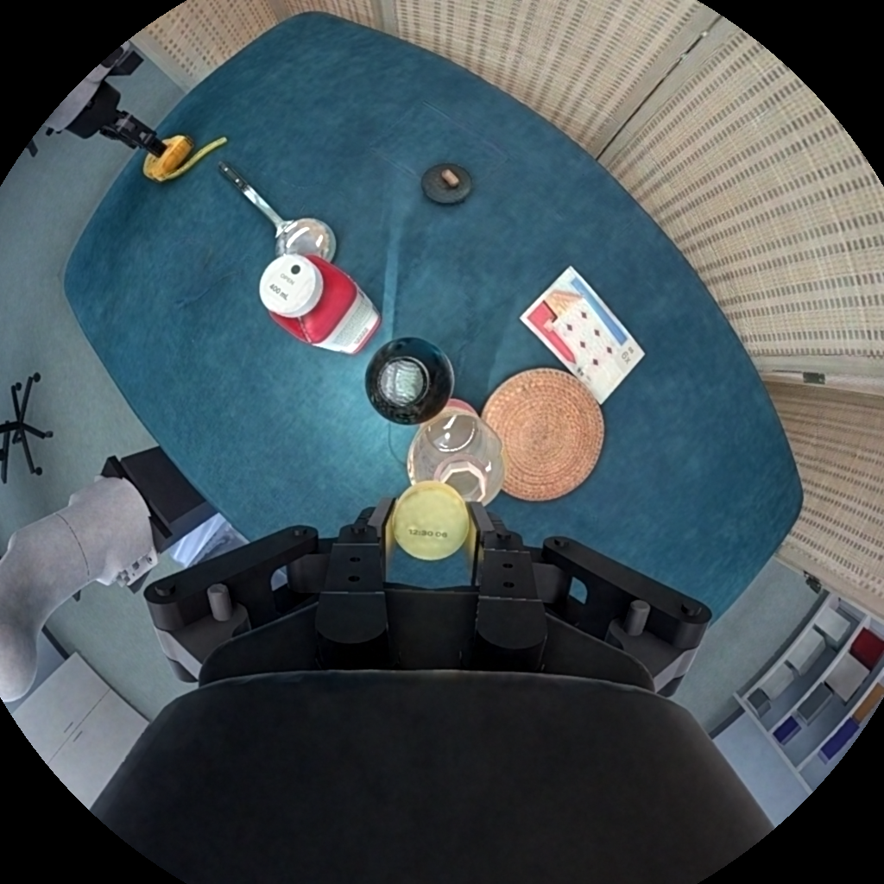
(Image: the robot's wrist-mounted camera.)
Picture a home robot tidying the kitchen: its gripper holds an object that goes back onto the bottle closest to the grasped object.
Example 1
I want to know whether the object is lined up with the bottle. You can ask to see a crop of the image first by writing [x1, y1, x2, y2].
[330, 420, 520, 610]
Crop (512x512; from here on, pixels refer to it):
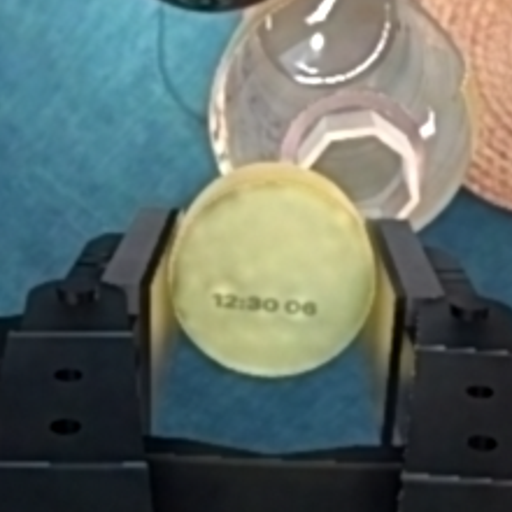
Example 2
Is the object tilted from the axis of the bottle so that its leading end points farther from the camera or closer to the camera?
farther
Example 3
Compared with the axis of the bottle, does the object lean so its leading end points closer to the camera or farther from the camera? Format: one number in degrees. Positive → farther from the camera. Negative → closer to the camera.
8.7
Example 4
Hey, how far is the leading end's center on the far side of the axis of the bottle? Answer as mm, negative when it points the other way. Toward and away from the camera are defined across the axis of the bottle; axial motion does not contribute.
-2
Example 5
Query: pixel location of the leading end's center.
(272, 253)
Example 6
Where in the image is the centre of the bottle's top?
(358, 186)
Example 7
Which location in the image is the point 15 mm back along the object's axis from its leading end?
(272, 278)
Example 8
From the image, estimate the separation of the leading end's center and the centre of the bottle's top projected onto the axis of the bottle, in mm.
36 mm
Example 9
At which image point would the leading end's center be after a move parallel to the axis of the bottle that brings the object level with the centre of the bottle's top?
(275, 182)
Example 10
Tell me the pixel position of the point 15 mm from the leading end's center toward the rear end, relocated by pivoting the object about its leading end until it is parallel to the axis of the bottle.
(270, 293)
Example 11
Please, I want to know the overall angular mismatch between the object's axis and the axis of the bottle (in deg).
8.9 deg
